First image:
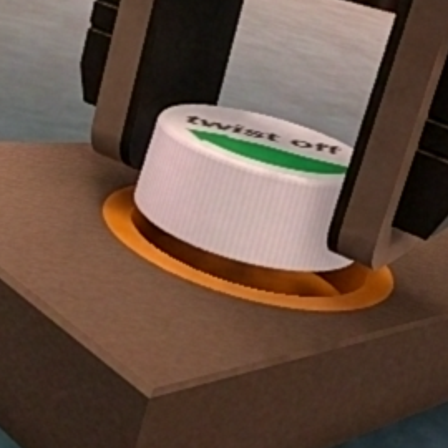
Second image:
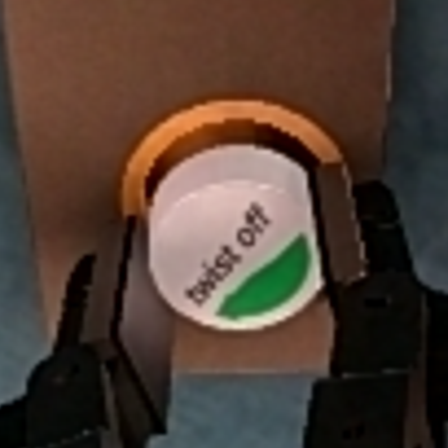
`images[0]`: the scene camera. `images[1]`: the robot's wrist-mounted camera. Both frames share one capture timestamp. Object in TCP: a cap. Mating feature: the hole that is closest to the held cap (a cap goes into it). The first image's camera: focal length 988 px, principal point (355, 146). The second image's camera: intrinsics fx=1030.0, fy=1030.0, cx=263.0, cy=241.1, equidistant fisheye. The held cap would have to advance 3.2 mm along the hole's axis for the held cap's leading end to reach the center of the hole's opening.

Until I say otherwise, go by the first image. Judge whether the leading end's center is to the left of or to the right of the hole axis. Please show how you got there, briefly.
Leading end at (248, 221), hole at (251, 240)
Gap along the axis ≈ 3.2 mm
Pushed straight in, it lands at (242, 241)
Its miss has a component of 8.3 px to the left
Scale that way ≈ 6.91 px/mm
Offset = 8.3 / 6.91 = 1.2 mm
Final answer: left
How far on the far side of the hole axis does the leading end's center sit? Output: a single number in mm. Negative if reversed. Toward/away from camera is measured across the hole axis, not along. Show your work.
The first image: leading end at (248, 221), hole at (251, 240)
The second image: leading end at (237, 222), hole at (236, 204)
Let g be the gap along the axis, d the offset away from the first image's camera, and s the offset to the right in the first image
s ≈ -1.2 mm
In the first image it looks 2.5 mm out along the axis: 0.94 g + 0.33 d = 2.5
In the second image it looks 3.4 mm out along the axis: 0.53 g - 0.67 d - 0.53 s = 3.4
Solving: g = 3.2 mm, d = -1.6 mm
Final answer: -1.6
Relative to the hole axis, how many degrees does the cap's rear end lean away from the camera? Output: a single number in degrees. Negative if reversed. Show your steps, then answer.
Leading end at (248, 221)
10 mm back along its center line: (267, 156)
If it were straight, that would be at (267, 156)
The difference has a component of 0.0 px nearer to the camera
At about 1.78 px/mm, that's 0.0 / 1.78 = 0.0 mm
Its rear end leans asin(0.0 / 10) = 0° that way
Final answer: 0
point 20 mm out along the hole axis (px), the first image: (290, 111)
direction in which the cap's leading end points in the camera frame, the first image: [-0.28, 0.93, 0.22]
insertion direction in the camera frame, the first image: [-0.29, 0.93, 0.22]
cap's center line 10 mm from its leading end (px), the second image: (238, 253)
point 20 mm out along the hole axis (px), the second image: (239, 265)
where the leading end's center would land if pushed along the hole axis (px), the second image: (237, 213)
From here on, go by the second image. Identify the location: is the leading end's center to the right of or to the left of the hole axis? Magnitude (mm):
right, 0.1 mm
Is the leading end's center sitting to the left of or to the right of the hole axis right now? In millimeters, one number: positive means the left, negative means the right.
-0.1
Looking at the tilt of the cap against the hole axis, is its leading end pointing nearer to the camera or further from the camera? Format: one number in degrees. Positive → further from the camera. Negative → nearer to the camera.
0
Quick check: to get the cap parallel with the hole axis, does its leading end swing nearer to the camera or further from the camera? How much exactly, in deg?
0°
